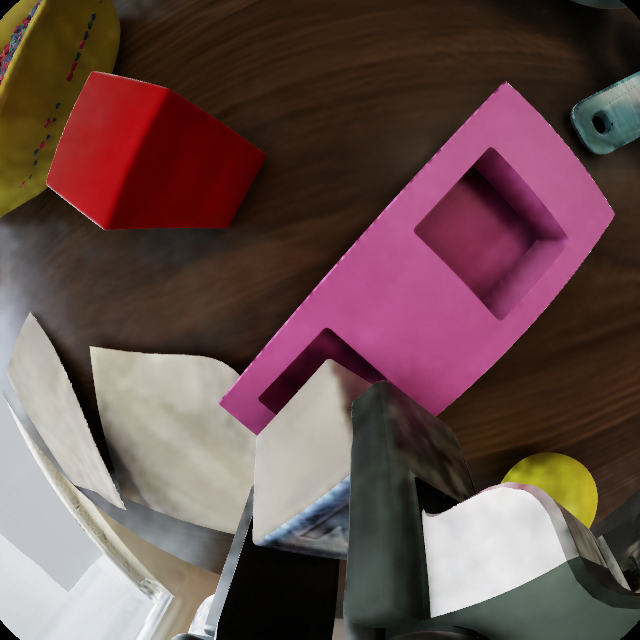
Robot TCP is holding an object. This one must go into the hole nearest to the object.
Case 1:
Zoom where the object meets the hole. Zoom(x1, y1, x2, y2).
zoom(190, 270, 480, 560)
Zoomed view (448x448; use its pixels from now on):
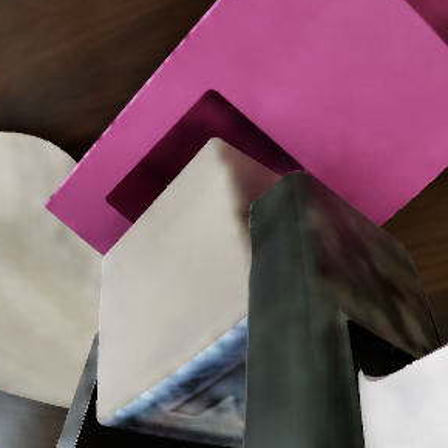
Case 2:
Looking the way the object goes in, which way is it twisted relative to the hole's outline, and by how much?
Counterclockwise, 2°
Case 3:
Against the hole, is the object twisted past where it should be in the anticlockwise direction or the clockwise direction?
anticlockwise
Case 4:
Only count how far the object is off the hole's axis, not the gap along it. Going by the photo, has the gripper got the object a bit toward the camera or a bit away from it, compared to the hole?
A bit away from the camera, 1 mm.
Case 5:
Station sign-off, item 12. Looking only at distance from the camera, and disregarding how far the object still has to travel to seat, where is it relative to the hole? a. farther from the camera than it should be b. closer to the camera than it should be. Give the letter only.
a
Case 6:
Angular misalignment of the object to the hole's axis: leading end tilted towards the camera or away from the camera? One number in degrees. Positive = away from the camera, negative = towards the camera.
-6
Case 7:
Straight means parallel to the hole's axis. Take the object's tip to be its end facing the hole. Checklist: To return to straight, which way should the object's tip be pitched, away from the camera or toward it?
The tip should be pitched 6° away from the camera.
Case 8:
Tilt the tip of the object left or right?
Right
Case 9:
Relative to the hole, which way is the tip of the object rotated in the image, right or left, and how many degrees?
Left, 18 degrees
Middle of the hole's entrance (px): (222, 206)
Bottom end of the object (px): (228, 239)
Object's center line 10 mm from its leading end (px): (241, 287)
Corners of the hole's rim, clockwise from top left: (209, 84), (349, 207), (232, 299), (103, 199)
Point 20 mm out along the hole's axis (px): (204, 284)
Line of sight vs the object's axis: 45 degrees
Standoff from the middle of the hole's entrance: 7 mm
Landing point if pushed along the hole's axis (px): (233, 214)
